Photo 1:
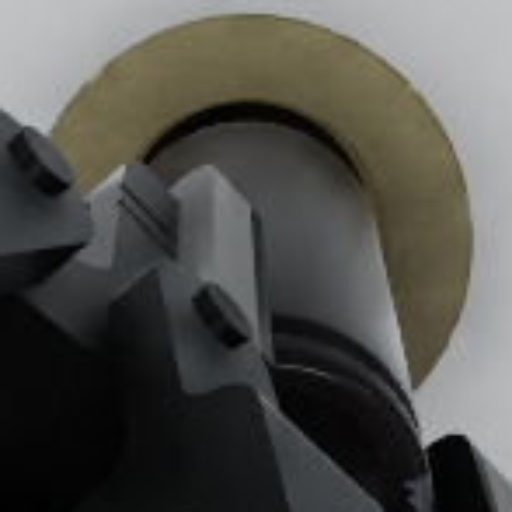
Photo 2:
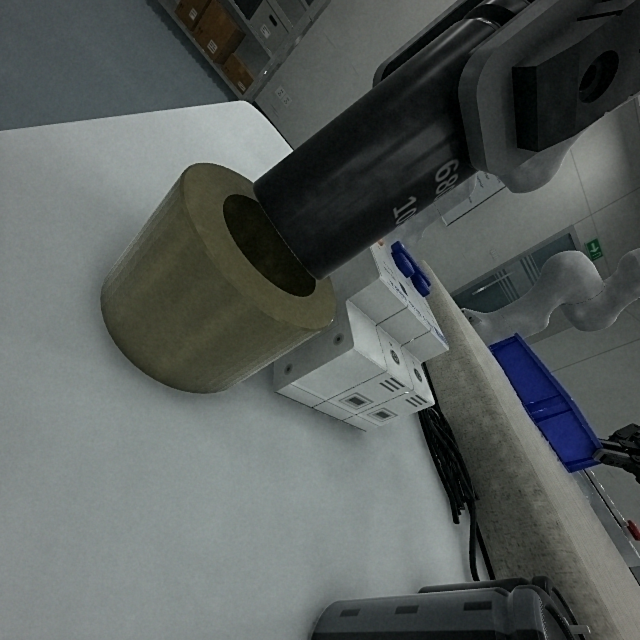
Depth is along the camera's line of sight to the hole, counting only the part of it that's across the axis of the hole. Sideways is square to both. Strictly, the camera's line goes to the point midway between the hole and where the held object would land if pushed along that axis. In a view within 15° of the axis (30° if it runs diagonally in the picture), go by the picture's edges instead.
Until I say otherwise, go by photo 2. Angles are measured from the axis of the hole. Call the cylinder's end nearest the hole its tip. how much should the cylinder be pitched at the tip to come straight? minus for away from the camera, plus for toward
-17°
